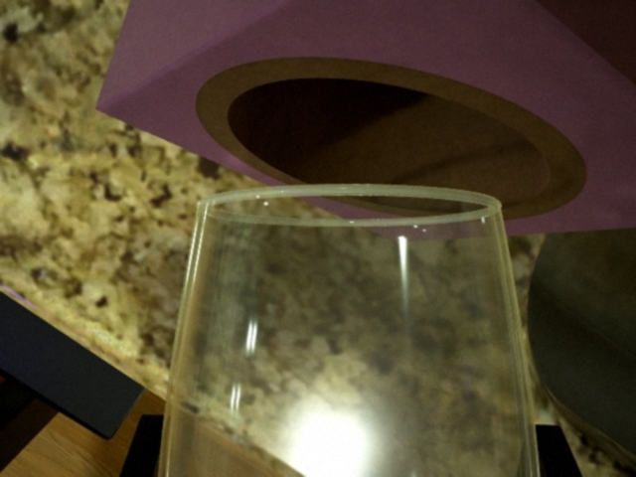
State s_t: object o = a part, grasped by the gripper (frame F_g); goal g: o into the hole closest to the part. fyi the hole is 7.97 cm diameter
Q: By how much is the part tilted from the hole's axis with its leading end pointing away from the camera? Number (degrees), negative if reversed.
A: -10
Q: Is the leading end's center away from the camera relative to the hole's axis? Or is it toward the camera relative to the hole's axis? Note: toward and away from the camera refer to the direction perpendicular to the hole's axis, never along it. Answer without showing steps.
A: Toward
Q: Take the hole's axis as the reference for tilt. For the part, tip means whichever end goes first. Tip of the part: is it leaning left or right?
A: Left.
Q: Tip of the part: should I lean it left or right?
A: Right.
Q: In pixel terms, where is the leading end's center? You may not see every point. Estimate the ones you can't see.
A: (347, 205)
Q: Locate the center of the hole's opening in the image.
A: (383, 158)
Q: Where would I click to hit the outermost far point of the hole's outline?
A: (370, 202)
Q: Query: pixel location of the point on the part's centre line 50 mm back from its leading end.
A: (347, 426)
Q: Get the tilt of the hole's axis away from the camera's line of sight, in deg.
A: 69 degrees
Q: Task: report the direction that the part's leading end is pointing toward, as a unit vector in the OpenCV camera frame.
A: [0.00, -1.00, 0.07]
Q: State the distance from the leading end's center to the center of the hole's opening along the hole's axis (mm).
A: 17 mm
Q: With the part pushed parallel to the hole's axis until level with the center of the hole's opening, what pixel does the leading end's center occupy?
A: (363, 138)
